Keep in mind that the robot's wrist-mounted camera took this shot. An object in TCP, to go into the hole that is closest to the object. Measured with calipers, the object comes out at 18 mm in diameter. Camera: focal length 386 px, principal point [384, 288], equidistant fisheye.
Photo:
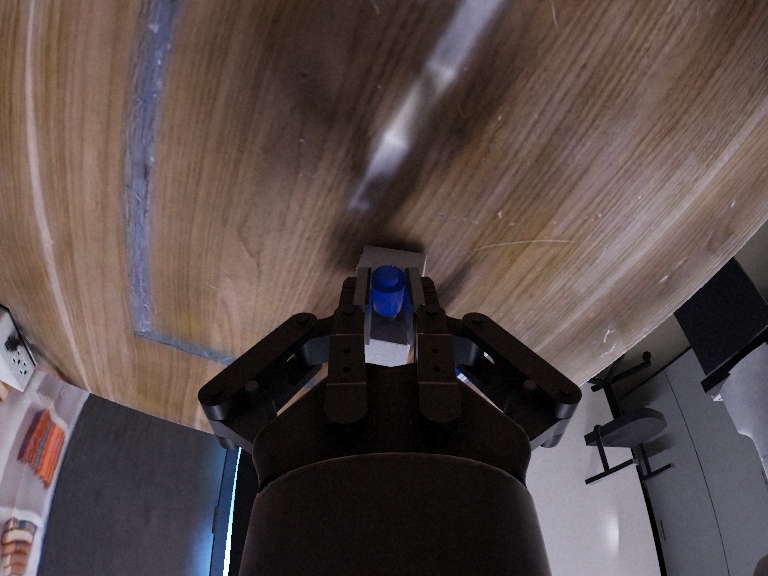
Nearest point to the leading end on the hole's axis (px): [378, 307]

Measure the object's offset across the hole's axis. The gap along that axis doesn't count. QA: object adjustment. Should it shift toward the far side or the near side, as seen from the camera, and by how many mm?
Near side, 2.0 mm

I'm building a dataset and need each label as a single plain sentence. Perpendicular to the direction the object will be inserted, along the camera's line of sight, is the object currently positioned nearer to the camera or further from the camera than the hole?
It is positioned further from the camera.
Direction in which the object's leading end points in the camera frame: [-0.01, 0.59, 0.81]
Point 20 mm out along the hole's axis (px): [378, 285]

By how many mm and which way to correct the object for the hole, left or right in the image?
5.0 mm left

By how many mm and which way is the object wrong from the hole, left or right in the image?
5.0 mm right
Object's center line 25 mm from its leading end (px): [388, 277]
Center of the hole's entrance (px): [378, 311]
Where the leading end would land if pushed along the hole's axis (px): [387, 309]

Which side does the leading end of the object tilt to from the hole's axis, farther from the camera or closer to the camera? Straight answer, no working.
Farther

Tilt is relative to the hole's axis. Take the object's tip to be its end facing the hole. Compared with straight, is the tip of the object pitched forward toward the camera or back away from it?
The tip is pitched back away from the camera.
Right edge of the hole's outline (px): [396, 312]
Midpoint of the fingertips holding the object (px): [388, 290]
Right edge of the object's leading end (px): [401, 305]
